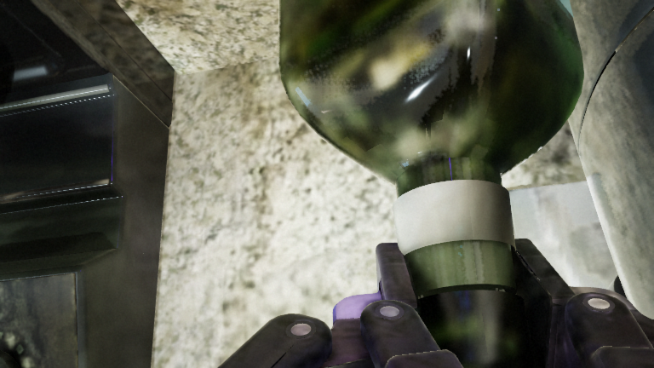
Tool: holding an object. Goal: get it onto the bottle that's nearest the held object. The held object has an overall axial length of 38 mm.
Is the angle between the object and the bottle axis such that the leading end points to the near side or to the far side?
Far side
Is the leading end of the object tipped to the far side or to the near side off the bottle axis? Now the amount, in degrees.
Far side, 4°
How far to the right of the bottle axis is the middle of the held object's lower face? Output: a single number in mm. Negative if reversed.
-0.3
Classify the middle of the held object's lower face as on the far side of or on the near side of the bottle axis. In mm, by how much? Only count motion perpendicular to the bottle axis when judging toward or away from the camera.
Far side, 0.4 mm
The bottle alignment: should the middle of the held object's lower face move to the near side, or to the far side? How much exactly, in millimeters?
Near side, 0.4 mm
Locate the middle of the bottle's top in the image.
[462, 297]
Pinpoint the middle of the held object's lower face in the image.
[462, 307]
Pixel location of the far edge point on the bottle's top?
[463, 307]
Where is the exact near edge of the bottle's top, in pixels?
[460, 284]
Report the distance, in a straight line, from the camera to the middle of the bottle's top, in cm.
16.0 cm
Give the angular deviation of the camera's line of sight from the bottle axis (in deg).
78°
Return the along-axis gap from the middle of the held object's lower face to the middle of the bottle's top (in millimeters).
2.6 mm
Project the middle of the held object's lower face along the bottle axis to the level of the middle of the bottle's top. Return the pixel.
[461, 297]
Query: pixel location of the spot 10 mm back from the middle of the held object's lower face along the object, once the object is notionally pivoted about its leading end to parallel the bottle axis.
[467, 347]
